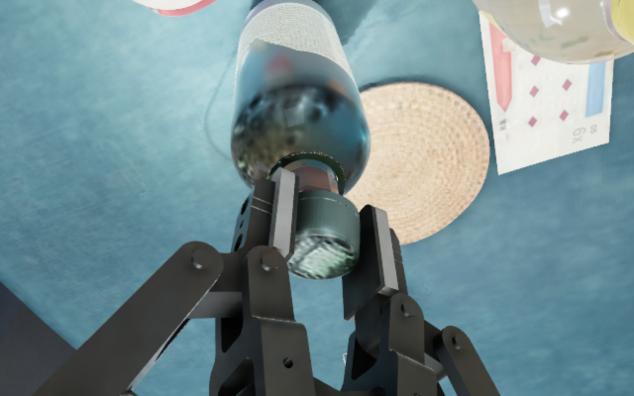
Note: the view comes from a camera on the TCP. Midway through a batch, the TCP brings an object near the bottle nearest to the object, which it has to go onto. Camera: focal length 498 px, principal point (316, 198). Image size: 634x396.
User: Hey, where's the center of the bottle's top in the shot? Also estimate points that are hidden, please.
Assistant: (309, 211)

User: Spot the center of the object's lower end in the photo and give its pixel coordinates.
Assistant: (318, 216)

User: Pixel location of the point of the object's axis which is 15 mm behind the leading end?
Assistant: (316, 250)

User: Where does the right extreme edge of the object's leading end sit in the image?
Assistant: (359, 216)

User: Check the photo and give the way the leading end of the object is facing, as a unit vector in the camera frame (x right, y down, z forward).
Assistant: [0.06, -0.75, 0.66]

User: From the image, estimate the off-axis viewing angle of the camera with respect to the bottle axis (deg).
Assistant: 37 degrees

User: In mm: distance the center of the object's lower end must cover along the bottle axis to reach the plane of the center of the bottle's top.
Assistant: 7.6 mm

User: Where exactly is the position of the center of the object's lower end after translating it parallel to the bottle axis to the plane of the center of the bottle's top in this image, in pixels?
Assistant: (317, 203)

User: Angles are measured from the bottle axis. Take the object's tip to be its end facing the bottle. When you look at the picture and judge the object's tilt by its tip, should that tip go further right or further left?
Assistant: The tip should go further left.

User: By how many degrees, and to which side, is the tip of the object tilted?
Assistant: 10° to the right

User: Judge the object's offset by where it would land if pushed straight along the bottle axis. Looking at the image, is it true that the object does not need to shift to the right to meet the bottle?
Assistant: Yes

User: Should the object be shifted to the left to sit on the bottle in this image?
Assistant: Yes

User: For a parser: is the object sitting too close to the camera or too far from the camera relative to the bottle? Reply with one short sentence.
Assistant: It is too close to the camera.

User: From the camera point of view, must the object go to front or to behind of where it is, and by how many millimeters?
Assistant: To behind, 3.1 mm

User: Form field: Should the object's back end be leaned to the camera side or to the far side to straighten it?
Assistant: The back end should be leaned 12° to the camera side.

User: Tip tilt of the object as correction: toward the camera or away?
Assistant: As correction, the tip should be tilted 12° away from the camera.
